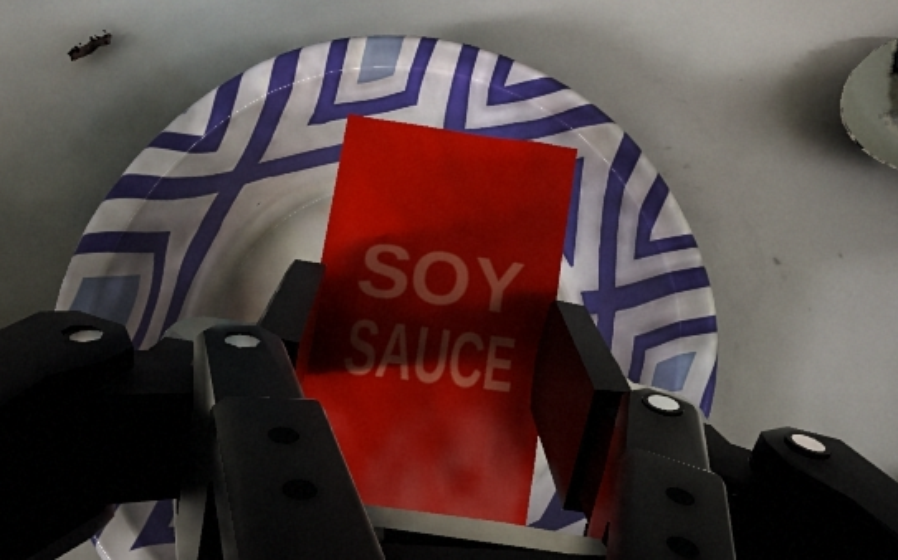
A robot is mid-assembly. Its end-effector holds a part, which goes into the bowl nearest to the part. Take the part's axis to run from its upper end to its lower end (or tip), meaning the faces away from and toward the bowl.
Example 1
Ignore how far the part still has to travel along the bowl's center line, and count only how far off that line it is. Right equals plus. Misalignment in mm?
11.2 mm

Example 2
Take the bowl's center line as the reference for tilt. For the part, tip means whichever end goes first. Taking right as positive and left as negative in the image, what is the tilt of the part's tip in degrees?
-7°

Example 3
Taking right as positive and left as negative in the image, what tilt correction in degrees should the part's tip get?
7°

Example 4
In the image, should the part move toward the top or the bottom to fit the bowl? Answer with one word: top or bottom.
top
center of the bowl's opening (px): (381, 342)
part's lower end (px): (429, 339)
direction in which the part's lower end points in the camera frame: [-0.13, 0.19, 0.97]
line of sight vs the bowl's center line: 7°

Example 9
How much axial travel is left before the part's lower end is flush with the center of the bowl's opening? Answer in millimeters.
Can't tell exactly from nearly end-on: about 9 to 29 mm. A look from the side would settle it.
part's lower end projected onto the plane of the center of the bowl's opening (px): (431, 351)
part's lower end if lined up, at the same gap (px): (371, 329)
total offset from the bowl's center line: 11.3 mm
